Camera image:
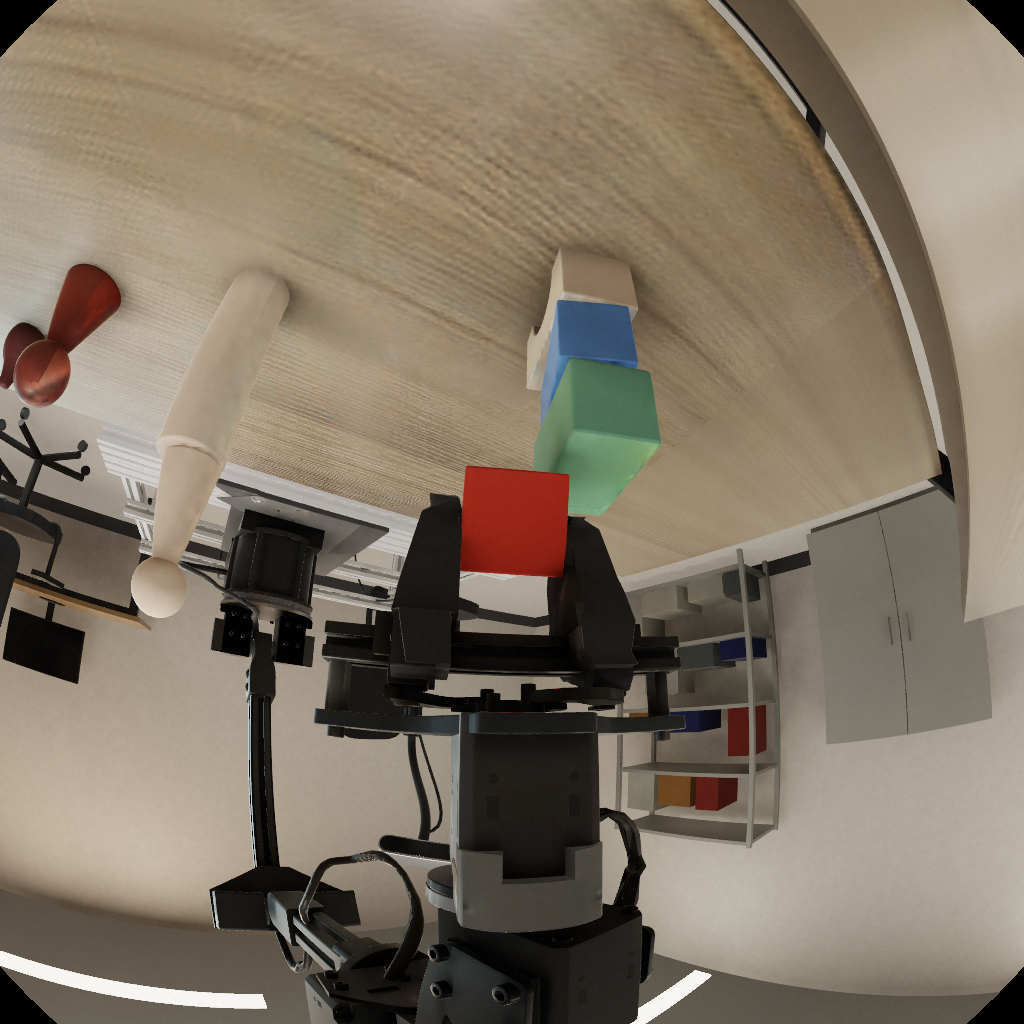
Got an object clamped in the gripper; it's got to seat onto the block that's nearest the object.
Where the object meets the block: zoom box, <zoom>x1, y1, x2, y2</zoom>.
<zoom>320, 230, 780, 690</zoom>
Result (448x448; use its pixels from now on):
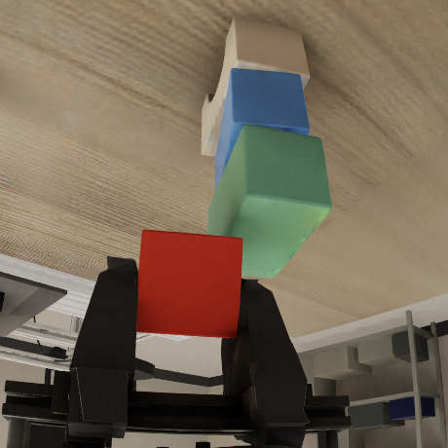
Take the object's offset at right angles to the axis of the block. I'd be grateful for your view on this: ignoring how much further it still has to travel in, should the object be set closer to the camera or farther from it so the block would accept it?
farther
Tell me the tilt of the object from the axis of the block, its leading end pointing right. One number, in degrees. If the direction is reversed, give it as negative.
3
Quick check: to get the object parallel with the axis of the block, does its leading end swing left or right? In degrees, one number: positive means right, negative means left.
-3
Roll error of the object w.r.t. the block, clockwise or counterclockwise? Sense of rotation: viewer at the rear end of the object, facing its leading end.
counterclockwise
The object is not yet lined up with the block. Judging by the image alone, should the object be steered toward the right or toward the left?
Toward the right
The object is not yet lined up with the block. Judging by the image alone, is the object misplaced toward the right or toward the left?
Toward the left
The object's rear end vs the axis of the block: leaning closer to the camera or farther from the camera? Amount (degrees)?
farther, 16 degrees
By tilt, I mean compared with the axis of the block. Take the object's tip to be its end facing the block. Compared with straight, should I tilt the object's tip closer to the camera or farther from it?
Farther from the camera.
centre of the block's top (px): [263, 245]
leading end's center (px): [187, 242]
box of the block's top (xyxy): [206, 196, 336, 279]
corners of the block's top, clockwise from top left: [246, 196], [336, 209], [274, 279], [206, 273]
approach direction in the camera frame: [0.03, -0.92, 0.39]
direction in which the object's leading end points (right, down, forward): [0.06, -0.99, 0.13]
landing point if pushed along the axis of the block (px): [188, 225]
